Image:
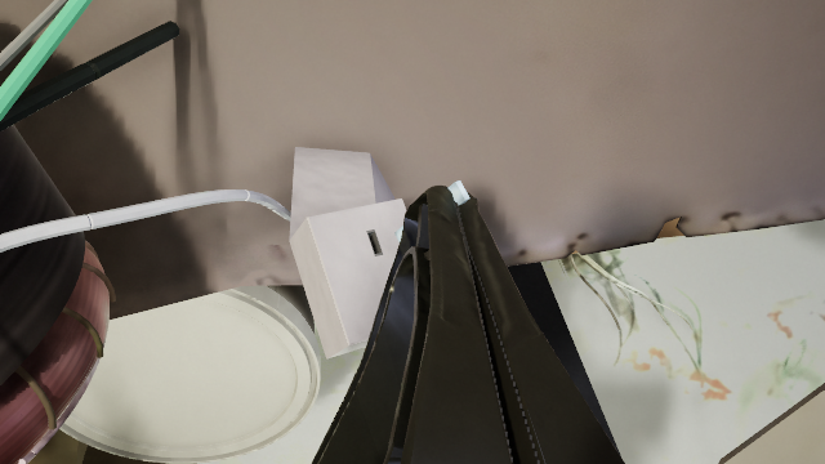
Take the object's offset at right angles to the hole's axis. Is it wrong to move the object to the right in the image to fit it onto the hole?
Yes
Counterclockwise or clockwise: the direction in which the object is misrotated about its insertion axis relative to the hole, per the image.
counterclockwise
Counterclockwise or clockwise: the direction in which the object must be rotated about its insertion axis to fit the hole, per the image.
clockwise
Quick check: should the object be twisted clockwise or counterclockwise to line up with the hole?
clockwise
